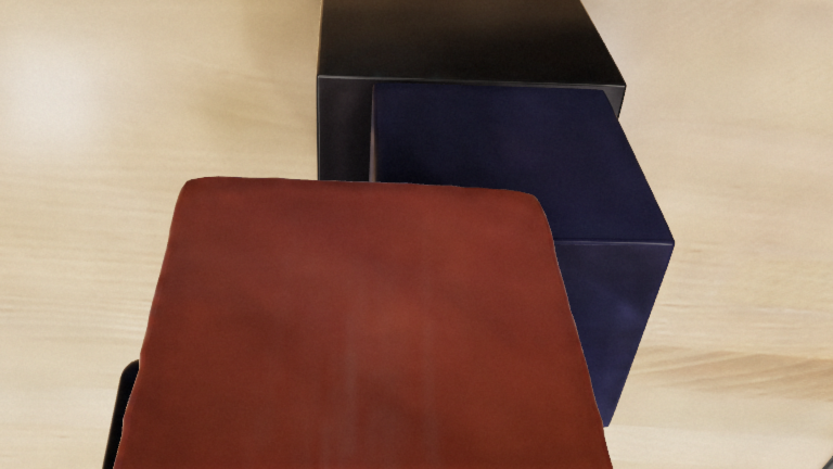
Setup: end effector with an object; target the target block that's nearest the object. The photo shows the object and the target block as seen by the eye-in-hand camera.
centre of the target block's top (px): [508, 345]
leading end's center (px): [356, 300]
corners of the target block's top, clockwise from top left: [378, 237], [680, 244], [610, 430], [366, 429]
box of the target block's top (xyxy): [366, 237, 680, 430]
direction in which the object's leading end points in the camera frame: [-0.06, -0.69, 0.72]
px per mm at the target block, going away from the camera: 3.8
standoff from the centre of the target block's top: 3.8 mm
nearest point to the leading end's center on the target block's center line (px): [511, 361]
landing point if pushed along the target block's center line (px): [356, 283]
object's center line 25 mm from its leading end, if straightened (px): [356, 428]
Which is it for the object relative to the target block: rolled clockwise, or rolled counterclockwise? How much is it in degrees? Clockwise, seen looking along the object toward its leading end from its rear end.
clockwise, 1 deg
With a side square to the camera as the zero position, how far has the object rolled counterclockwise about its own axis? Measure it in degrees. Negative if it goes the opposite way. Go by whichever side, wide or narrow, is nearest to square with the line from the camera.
-3
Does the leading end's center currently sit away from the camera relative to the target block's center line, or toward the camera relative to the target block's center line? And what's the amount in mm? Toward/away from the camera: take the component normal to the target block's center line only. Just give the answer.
toward, 18.9 mm
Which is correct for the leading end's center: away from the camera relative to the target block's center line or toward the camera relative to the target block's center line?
toward
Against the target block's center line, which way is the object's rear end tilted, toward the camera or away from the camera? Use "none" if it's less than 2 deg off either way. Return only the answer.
away
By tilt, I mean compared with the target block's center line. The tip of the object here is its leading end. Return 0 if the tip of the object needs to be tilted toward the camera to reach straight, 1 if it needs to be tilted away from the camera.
1
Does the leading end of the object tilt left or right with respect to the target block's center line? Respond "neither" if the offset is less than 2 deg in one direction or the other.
neither
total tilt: 4 deg
